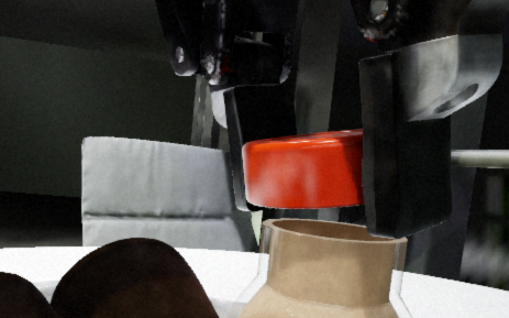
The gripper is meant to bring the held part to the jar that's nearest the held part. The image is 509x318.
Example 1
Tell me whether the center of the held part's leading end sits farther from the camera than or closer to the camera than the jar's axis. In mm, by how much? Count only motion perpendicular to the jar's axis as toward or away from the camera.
Can't tell exactly from this view: somewhere between 7.0 mm closer and 3.0 mm farther. A closer look or another angle would help.
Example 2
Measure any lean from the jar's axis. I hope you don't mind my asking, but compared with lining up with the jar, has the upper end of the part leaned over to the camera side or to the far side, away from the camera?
Camera side
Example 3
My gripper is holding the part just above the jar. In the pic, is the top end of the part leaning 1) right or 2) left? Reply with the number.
2
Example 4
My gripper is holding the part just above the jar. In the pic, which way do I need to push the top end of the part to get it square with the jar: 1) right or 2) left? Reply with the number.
1
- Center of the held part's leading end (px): (328, 192)
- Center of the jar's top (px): (332, 228)
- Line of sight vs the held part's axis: 81°
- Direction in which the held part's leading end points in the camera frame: [0.10, 0.98, 0.19]
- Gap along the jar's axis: 9.6 mm
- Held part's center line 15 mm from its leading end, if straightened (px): (334, 135)
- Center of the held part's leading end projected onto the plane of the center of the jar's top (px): (324, 227)
